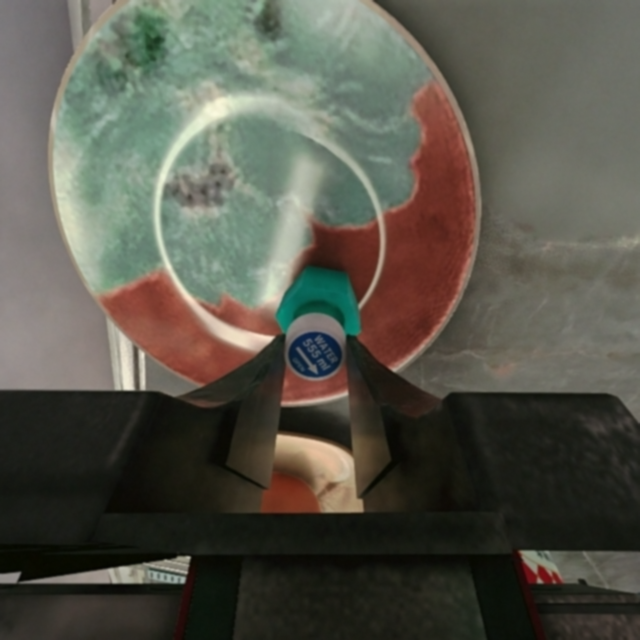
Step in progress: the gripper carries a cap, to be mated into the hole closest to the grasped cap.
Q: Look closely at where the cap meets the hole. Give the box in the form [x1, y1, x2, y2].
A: [260, 260, 390, 390]
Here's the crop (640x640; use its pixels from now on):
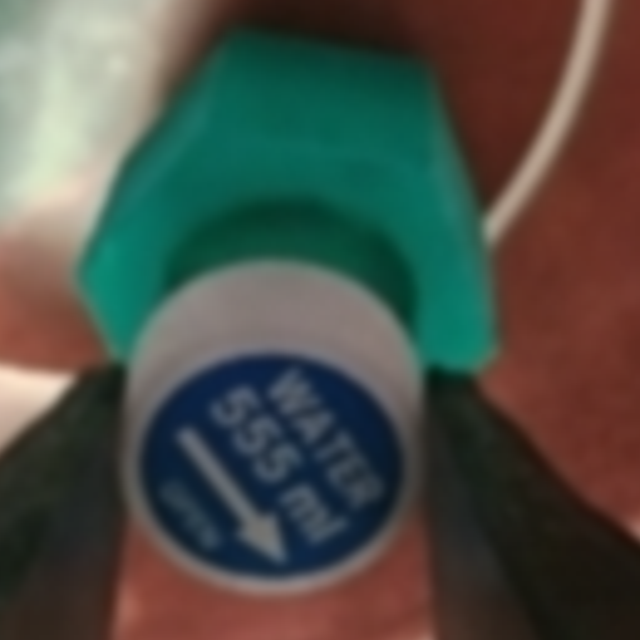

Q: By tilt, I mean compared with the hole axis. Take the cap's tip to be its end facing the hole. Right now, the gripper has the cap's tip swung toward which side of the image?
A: Left

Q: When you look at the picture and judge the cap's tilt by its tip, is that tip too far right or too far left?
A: The tip is too far left.

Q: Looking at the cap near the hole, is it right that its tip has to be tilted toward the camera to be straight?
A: Yes

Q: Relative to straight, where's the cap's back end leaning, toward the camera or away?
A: It's leaning toward the camera.

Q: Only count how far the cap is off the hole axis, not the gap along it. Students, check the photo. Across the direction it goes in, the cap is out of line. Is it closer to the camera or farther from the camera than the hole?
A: Closer

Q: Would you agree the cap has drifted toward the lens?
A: Yes

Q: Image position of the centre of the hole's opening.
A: (285, 315)

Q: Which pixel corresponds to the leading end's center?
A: (273, 395)

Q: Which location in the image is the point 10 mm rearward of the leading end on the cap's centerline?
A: (272, 444)

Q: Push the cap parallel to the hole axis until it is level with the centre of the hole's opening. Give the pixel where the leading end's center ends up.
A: (287, 303)

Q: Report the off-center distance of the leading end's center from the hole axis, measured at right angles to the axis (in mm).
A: 2 mm
